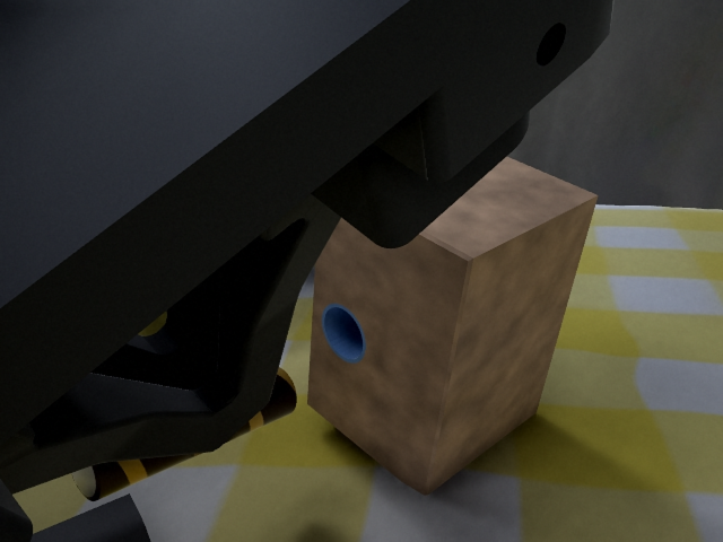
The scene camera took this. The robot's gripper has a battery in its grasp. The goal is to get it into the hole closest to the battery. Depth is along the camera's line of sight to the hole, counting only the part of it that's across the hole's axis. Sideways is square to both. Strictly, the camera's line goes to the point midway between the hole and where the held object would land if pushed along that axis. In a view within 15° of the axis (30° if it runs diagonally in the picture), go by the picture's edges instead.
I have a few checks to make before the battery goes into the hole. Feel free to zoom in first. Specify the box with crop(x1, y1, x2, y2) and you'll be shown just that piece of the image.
crop(230, 280, 410, 460)
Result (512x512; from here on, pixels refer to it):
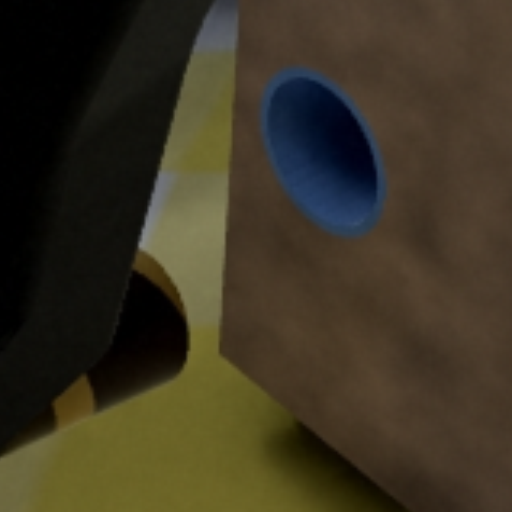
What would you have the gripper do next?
Tilt the battery's tail end 5.0° down in the image and 8.3° farther from the camera, pivoting on its leading end. Move the battery 4.4 mm up in the image and 7.0 mm closer to the camera. Then guide it straight in.
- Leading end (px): (156, 308)
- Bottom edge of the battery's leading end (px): (183, 372)
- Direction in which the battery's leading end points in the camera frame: [0.67, -0.19, 0.72]
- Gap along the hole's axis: 14.3 mm
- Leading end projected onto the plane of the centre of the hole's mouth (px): (302, 229)
